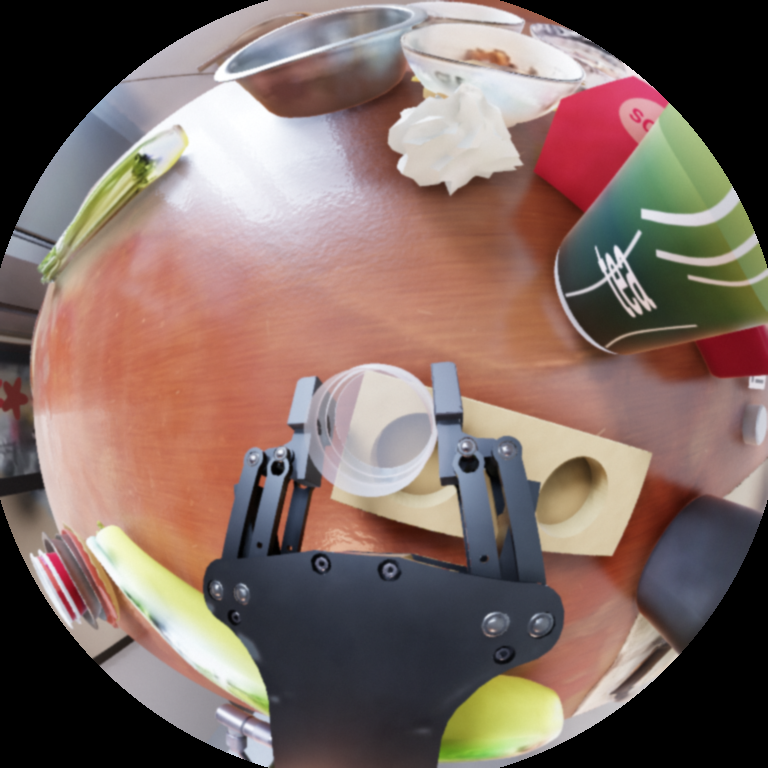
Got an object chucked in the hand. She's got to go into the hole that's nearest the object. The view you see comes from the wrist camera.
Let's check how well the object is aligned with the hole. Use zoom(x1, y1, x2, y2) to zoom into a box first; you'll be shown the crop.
zoom(260, 290, 580, 610)
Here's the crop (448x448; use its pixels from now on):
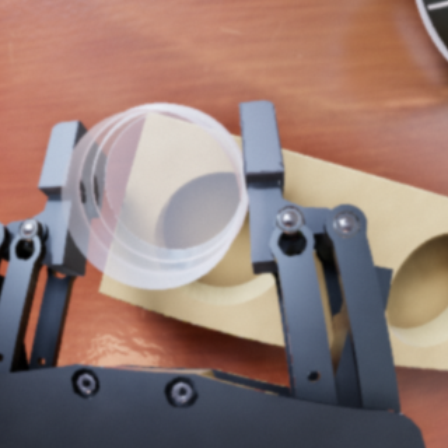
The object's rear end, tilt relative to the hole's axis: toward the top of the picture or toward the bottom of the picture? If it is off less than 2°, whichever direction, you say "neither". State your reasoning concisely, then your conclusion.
Leading end at (172, 182)
20 mm back along its center line: (151, 198)
If it were straight, that would be at (156, 191)
The difference has a component of 7.0 px toward the bottom of the picture
At about 5.18 px/mm, that's 7.0 / 5.18 = 1.4 mm
Its rear end leans asin(1.4 / 20) = 4° that way, so its leading end points toward the top of the picture
Final answer: down
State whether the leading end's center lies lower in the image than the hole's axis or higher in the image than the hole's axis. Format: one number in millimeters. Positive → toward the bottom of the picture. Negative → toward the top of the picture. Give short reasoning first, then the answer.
Leading end at (172, 182), hole at (223, 241)
Gap along the axis ≈ 11.0 mm
Pushed straight in, it lands at (177, 178)
Its miss has a component of 62.8 px toward the top of the picture
Scale that way ≈ 3.64 px/mm
Offset = 62.8 / 3.64 = 17.3 mm
Final answer: -17.3
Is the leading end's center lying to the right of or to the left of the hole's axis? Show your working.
Leading end at (172, 182), hole at (223, 241)
Gap along the axis ≈ 11.0 mm
Pushed straight in, it lands at (177, 178)
Its miss has a component of 46.3 px to the left
Scale that way ≈ 3.71 px/mm
Offset = 46.3 / 3.71 = 12.5 mm
Final answer: left
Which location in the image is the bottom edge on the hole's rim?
(221, 305)
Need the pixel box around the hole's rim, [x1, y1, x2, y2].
[154, 172, 292, 305]
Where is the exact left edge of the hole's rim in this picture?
(154, 239)
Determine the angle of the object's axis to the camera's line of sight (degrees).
15
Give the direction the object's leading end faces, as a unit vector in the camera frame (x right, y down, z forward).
[0.19, -0.03, 0.98]
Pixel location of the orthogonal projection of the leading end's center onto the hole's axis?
(222, 252)
